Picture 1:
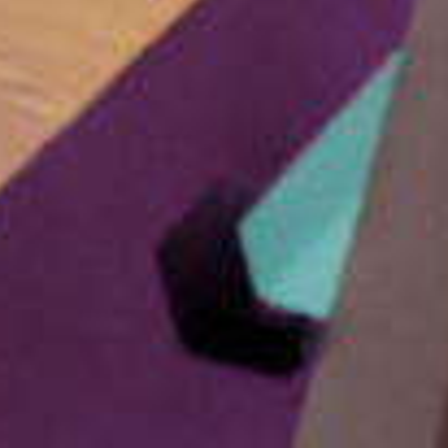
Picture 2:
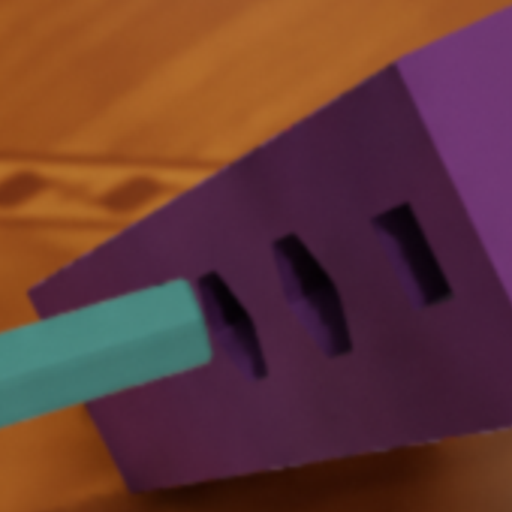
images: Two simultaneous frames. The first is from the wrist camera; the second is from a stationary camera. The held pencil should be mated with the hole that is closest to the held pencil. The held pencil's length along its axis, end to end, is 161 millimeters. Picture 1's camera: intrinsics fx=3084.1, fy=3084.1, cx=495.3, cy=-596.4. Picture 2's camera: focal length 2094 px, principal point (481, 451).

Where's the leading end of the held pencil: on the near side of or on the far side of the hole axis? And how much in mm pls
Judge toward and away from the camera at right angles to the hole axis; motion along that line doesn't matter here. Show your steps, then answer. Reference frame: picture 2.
Picture 2: leading end at (197, 320), hole at (311, 296)
Picture 1: leading end at (304, 250), hole at (256, 276)
Let g be the gap along the axis, d the offset away from picture 2's camera, and s the offset downward in picture 2
s ≈ -2.8 mm
In picture 2 it looks 10.1 mm out along the axis: 0.93 g + 0.36 d = 10.1
In picture 1 it looks 2.1 mm out along the axis: 0.3 g + 0.83 d + 0.47 s = 2.1
Solving: g = 10.8 mm, d = 0.2 mm
Final answer: 0.2 mm to the far side

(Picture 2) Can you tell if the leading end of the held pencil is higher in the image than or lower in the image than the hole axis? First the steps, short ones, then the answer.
Leading end at (197, 320), hole at (311, 296)
Gap along the axis ≈ 10.8 mm
Pushed straight in, it lands at (297, 269)
Its miss has a component of 30.2 px toward the top of the picture
Scale that way ≈ 10.91 px/mm
Offset = 30.2 / 10.91 = 2.8 mm
Final answer: higher

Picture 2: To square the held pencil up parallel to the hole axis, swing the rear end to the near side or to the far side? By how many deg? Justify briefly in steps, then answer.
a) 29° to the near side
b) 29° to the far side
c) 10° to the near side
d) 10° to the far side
If it were straight, the held pencil would be seen about 72° from end-on
It's seen about 82° from end-on
Its rear end leans 82 - 72 = 10° to the far side, so its leading end points to the near side
Final answer: c

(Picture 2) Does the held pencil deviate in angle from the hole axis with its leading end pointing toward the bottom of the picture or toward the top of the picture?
down
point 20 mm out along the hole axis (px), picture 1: (280, 171)
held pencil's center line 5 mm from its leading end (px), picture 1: (330, 224)
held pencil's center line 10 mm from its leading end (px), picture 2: (90, 353)
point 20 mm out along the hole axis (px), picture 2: (123, 392)
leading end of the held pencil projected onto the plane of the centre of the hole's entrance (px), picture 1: (289, 303)

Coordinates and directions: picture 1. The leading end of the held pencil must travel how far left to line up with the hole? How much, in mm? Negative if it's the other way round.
2.5

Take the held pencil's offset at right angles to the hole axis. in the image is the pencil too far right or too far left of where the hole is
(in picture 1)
too far right

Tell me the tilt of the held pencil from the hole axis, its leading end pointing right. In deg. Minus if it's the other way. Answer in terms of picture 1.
-13

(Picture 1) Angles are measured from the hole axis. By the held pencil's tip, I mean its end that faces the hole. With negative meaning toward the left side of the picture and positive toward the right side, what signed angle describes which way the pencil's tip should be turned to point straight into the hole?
+13°
